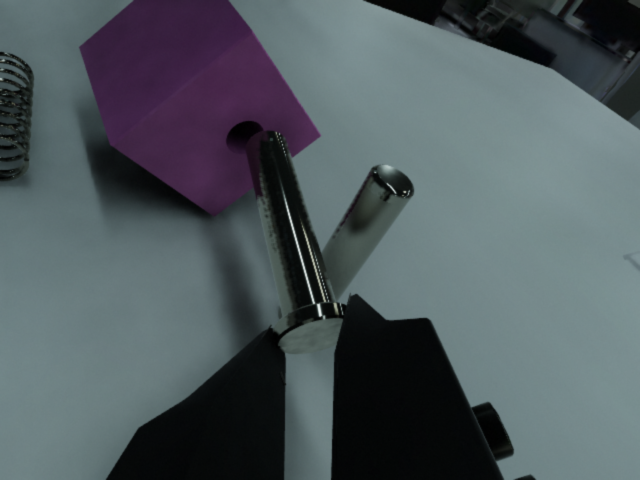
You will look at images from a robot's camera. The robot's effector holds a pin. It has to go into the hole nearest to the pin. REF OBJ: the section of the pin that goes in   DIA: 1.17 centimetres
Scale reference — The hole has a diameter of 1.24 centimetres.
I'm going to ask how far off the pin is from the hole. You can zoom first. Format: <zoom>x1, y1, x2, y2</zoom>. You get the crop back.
<zoom>110, 0, 420, 310</zoom>
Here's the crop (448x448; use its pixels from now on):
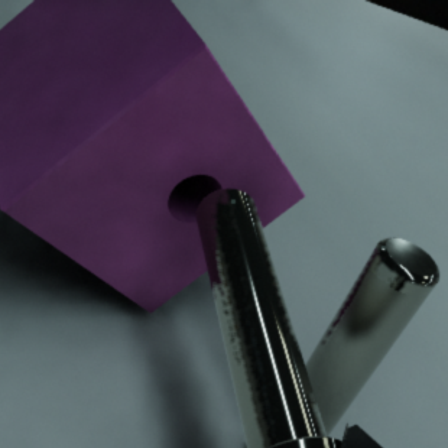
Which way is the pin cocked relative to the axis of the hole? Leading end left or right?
right
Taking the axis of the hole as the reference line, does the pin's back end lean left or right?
left
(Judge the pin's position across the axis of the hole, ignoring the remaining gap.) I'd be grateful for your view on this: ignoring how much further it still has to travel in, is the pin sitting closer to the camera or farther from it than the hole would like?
closer
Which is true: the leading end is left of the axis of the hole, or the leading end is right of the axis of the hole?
right
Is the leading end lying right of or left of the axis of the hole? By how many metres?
right, 0.0041 m
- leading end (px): (225, 209)
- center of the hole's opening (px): (195, 199)
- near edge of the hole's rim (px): (183, 179)
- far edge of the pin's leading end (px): (236, 229)
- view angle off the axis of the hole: 42°
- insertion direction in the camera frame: [-0.45, -0.73, 0.52]
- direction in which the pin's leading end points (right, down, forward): [-0.25, -0.79, 0.56]
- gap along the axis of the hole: 0.0140 m
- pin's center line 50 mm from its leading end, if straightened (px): (352, 411)
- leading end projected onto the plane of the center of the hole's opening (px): (199, 168)
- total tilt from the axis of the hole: 13°
